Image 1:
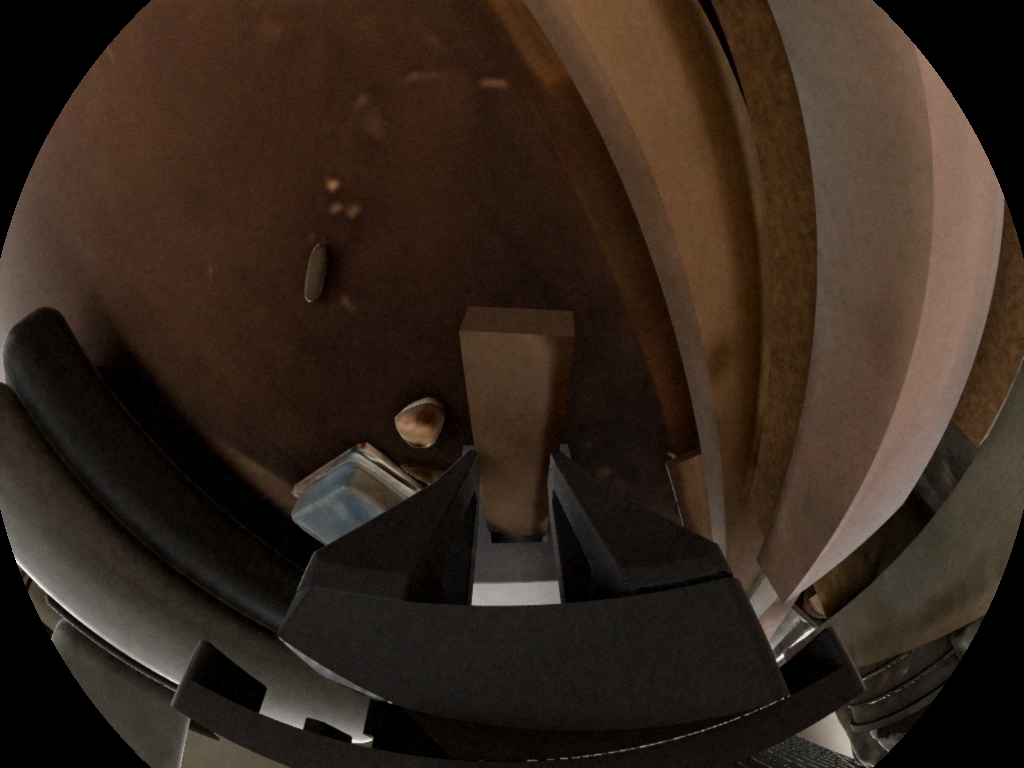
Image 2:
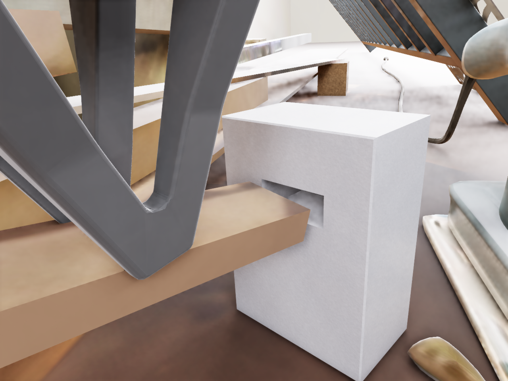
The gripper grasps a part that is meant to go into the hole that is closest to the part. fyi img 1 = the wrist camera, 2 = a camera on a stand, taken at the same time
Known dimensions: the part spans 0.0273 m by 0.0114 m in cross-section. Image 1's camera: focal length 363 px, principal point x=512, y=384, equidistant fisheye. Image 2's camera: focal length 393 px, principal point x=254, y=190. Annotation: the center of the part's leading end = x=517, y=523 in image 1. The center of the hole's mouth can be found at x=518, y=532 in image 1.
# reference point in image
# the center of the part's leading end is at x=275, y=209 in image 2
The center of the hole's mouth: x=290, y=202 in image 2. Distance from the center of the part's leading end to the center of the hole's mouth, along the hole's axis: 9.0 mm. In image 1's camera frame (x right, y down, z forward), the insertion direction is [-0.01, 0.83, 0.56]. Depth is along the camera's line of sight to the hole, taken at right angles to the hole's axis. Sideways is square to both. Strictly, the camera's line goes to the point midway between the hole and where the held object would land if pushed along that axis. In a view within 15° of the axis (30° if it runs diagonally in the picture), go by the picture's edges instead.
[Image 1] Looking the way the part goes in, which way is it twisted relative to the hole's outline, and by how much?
Clockwise, 8.1°

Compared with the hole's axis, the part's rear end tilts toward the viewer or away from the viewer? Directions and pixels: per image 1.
Toward

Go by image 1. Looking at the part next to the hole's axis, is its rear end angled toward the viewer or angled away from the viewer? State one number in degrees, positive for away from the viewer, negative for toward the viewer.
-8.9

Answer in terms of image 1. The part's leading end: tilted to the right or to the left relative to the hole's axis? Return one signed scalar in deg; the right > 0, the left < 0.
0.8

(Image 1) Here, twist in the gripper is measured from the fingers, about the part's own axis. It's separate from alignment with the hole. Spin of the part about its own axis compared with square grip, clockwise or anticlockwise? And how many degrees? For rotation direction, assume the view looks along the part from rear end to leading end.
6.9 degrees clockwise

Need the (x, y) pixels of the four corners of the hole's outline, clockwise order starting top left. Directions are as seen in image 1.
x=489, y=522, x=545, y=521, x=547, y=541, x=489, y=543

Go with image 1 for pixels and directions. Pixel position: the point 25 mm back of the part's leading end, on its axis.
x=518, y=498

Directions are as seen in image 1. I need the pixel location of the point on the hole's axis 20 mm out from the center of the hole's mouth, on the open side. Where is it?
x=519, y=509

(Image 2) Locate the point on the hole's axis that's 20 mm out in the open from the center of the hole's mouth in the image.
x=252, y=221

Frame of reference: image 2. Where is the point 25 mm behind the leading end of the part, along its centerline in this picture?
x=222, y=225

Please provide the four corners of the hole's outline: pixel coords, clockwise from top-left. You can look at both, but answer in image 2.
x=261, y=178, x=323, y=195, x=323, y=229, x=262, y=208

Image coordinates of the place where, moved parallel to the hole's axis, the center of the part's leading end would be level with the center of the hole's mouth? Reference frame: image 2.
x=291, y=201

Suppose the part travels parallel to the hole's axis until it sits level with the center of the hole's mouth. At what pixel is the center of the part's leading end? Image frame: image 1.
x=517, y=533
